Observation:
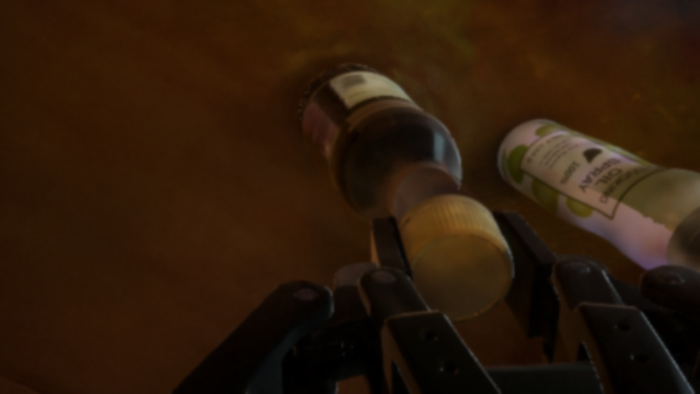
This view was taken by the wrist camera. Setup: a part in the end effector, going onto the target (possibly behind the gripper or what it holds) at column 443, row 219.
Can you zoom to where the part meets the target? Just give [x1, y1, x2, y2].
[330, 100, 550, 320]
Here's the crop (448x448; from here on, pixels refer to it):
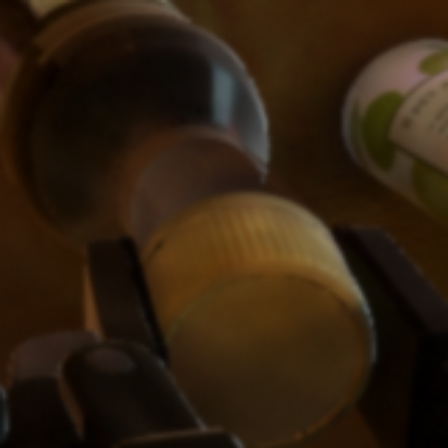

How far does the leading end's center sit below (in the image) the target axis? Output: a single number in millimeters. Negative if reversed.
+2.2

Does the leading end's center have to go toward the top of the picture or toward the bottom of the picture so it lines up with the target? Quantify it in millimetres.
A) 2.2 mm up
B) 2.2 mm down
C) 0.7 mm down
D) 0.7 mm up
A

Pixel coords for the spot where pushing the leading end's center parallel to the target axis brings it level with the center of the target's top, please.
(205, 256)

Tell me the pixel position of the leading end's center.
(235, 290)

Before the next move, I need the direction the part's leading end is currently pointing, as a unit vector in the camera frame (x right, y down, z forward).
[-0.02, -0.44, 0.90]

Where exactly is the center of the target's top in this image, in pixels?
(232, 242)

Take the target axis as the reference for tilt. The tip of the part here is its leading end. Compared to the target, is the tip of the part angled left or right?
Right.

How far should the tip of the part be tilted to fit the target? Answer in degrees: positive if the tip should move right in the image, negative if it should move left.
-8.6°

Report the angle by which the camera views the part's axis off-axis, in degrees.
32.7 degrees

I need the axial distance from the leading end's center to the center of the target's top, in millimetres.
14.4 mm

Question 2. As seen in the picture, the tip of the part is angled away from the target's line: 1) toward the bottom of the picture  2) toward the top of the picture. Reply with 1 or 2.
2

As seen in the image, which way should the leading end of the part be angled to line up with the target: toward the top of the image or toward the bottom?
bottom

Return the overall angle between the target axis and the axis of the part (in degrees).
11.2 degrees
